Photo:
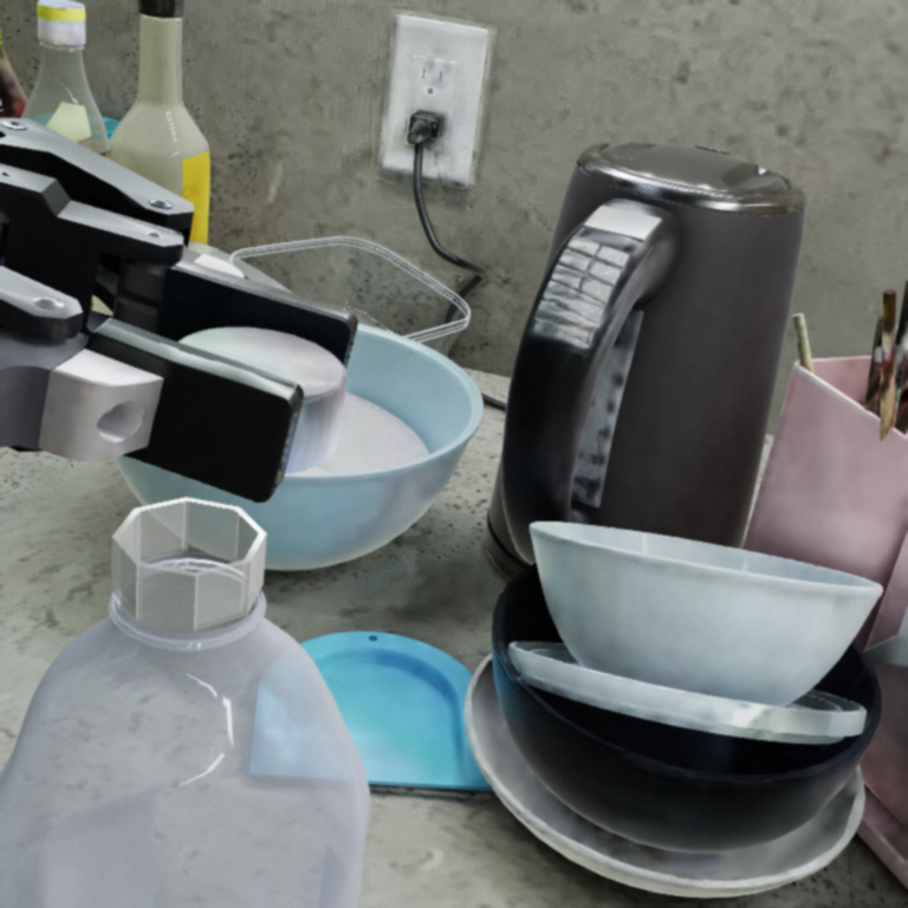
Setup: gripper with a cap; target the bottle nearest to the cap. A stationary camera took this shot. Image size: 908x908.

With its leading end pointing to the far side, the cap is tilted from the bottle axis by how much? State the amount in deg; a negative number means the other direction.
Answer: 1.3
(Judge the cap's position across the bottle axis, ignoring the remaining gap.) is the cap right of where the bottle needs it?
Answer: yes
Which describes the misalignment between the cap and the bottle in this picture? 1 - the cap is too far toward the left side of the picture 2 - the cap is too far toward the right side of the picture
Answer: 2
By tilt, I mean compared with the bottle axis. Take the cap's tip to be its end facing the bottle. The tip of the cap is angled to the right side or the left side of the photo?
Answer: It is angled to the left side.
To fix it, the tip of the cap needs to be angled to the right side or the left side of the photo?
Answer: It needs to be angled to the right side.
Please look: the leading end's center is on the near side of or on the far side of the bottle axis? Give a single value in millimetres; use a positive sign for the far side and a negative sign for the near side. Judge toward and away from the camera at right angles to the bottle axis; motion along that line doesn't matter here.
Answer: 10.6
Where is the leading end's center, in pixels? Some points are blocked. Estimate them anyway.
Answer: (250, 432)
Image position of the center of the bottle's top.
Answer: (190, 534)
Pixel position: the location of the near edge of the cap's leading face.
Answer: (249, 476)
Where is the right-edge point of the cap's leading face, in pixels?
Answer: (337, 440)
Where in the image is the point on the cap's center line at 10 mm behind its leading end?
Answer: (255, 385)
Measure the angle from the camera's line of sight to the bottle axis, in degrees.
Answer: 58.5
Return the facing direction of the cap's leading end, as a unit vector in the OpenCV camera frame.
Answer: [-0.18, 0.87, 0.46]
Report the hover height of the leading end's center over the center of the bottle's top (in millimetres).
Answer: 17.1
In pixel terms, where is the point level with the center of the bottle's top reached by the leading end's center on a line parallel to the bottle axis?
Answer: (245, 508)
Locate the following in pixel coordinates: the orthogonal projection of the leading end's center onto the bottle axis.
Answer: (194, 455)
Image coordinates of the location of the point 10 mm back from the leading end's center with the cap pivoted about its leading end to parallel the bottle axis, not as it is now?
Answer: (253, 384)
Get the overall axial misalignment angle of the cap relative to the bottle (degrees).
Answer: 3.2
